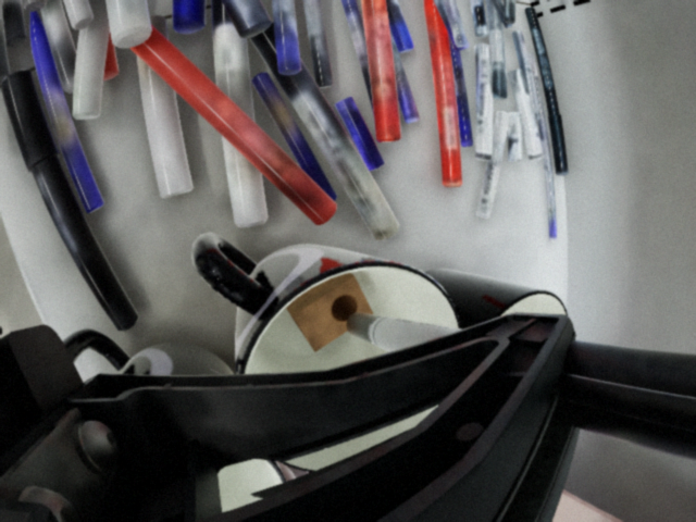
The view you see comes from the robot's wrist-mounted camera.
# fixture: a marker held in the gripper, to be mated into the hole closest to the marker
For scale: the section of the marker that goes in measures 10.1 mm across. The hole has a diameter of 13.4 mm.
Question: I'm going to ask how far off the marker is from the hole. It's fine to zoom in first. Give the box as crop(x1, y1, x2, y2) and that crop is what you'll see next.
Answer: crop(270, 250, 430, 410)
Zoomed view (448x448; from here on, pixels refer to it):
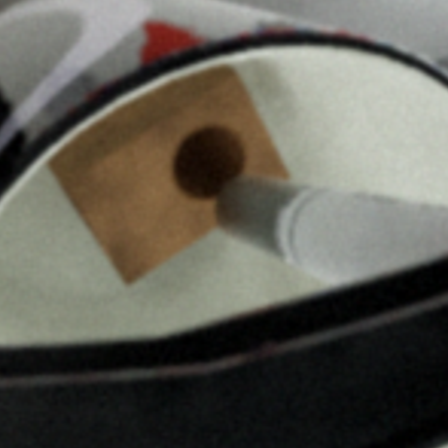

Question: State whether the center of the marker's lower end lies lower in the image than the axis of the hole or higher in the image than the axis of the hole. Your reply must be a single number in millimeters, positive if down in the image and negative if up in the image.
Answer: -4.3

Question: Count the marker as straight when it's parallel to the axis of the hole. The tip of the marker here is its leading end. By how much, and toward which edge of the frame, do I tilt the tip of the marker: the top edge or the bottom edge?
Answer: 17° toward the top edge

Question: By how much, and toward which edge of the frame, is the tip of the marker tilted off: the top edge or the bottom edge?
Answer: 17° toward the bottom edge

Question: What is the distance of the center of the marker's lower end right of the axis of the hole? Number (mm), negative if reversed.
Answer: -5.8

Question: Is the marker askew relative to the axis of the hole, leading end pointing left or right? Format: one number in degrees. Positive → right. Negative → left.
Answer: 5

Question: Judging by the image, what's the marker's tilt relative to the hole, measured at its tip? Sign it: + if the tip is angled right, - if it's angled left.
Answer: 5°

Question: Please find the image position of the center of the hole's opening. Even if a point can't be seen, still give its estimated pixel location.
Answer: (209, 163)

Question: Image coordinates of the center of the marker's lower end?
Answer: (246, 207)

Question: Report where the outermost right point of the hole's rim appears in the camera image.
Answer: (245, 157)

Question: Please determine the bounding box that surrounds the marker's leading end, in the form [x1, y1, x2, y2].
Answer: [213, 173, 279, 241]

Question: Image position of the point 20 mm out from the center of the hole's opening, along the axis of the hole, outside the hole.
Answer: (256, 205)

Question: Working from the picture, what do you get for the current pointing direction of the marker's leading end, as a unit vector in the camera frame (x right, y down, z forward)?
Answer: [-0.29, 0.07, 0.96]

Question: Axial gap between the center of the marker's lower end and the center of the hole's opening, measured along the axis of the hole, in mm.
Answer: 28.9 mm

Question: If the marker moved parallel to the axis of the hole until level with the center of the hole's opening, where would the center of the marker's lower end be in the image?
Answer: (178, 144)

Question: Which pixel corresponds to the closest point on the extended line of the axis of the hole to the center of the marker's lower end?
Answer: (281, 227)

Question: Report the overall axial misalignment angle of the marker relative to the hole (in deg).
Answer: 18°
